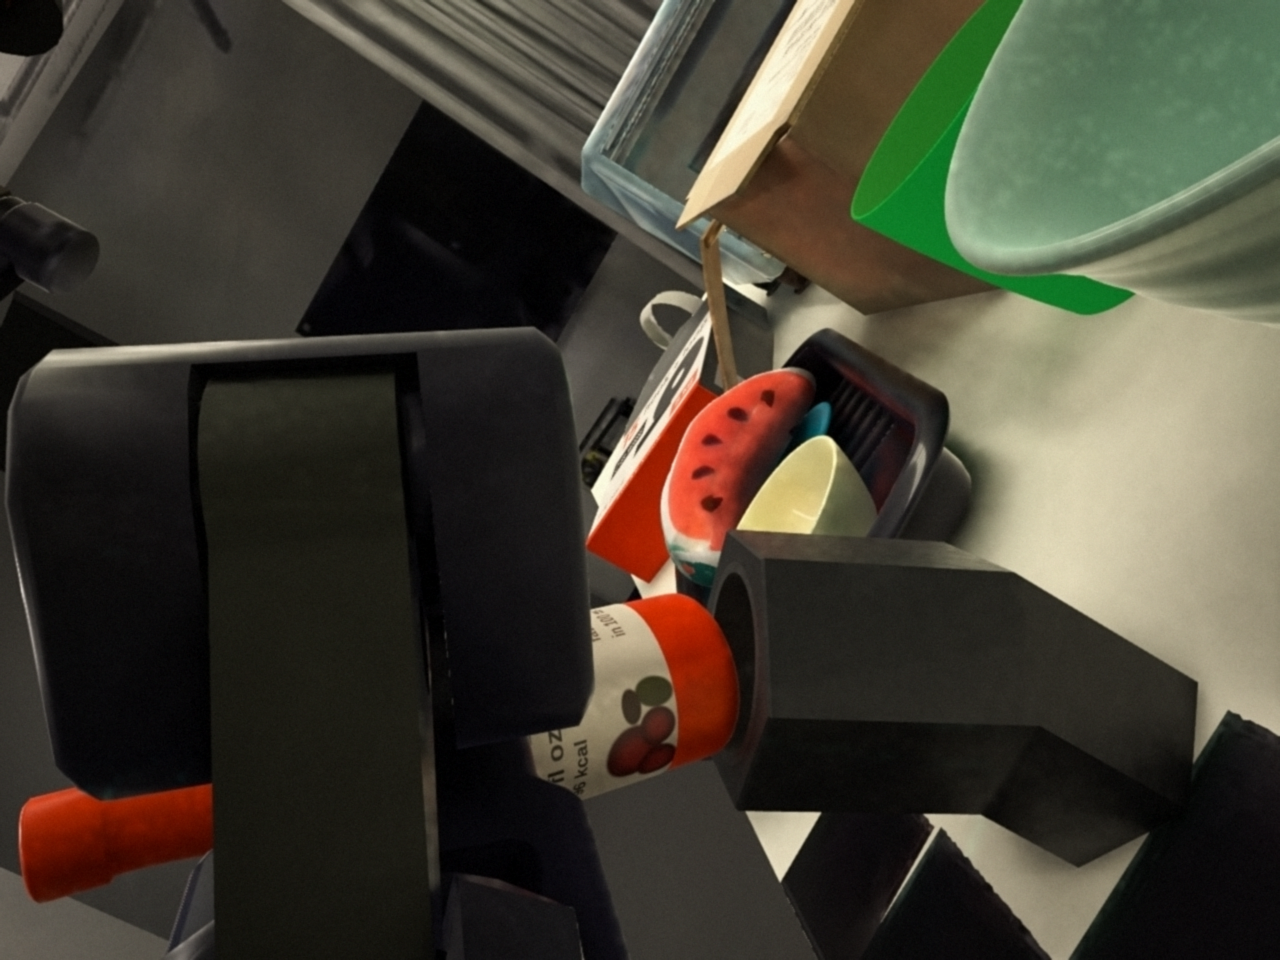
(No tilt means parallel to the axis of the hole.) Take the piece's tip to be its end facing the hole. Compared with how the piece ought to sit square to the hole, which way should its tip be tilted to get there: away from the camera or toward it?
Toward it
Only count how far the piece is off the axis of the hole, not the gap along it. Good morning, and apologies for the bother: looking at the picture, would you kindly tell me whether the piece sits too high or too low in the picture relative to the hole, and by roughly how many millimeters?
Too low, by 1.8 mm
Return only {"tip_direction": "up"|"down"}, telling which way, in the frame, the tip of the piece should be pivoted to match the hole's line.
{"tip_direction": "down"}
